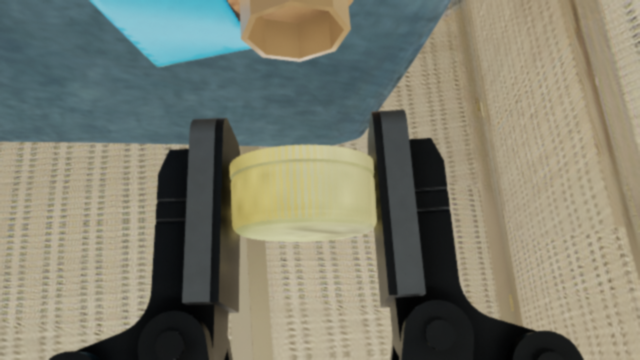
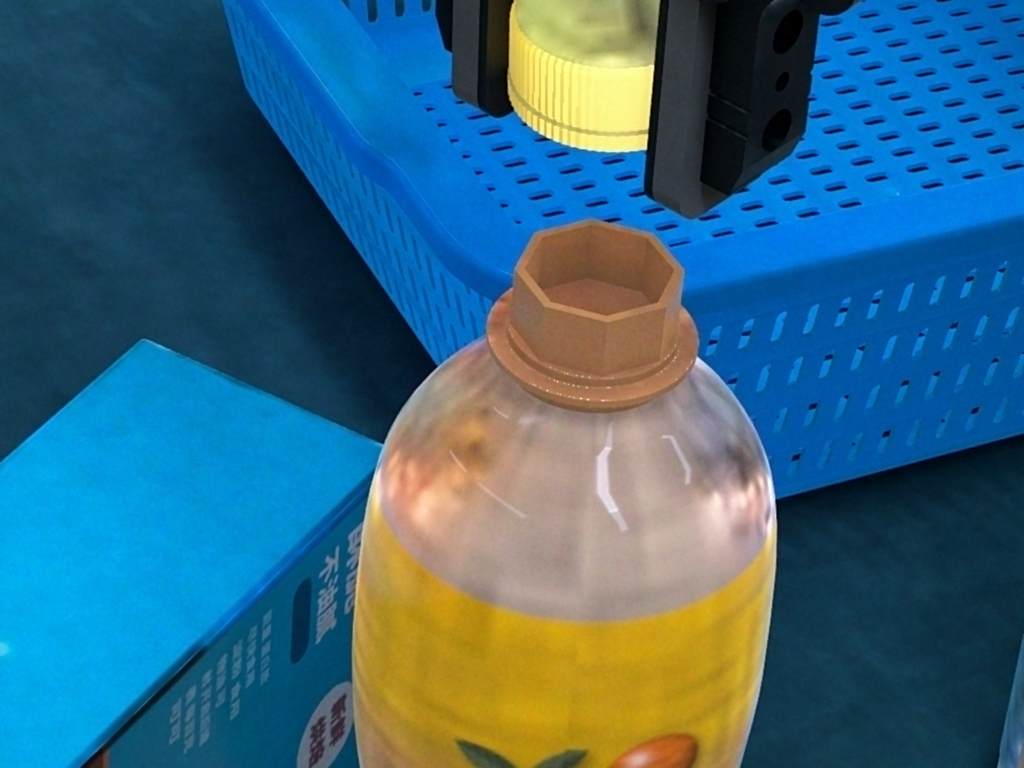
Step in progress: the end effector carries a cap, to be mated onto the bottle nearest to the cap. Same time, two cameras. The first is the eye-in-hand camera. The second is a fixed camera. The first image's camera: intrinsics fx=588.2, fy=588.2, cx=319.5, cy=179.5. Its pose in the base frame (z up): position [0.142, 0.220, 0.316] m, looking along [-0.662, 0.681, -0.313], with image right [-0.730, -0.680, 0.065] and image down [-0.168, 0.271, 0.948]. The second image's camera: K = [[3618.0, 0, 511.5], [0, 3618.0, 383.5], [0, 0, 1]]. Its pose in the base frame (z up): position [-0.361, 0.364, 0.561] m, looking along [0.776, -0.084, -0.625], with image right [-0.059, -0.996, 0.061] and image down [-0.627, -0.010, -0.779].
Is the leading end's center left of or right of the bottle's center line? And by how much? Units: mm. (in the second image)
0.2 mm left
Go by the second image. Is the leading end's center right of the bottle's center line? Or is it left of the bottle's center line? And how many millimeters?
0.2 mm left
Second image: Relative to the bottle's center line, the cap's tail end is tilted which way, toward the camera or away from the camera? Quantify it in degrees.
2° toward
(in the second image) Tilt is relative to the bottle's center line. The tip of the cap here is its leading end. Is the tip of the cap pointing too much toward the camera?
No
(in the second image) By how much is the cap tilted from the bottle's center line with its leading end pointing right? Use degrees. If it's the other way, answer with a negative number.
4
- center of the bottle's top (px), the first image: (295, 34)
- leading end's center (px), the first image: (302, 165)
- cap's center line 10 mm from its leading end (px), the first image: (303, 212)
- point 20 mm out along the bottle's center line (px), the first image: (300, 114)
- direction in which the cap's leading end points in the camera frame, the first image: [-0.03, -0.97, 0.24]
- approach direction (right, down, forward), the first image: [-0.07, -0.95, 0.31]
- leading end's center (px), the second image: (615, 88)
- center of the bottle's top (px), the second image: (599, 268)
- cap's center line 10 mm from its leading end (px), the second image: (615, 30)
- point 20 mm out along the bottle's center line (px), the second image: (610, 157)
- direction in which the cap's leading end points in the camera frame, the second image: [0.01, 0.76, 0.65]
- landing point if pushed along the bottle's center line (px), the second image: (598, 268)
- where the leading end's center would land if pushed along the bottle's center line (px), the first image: (294, 34)
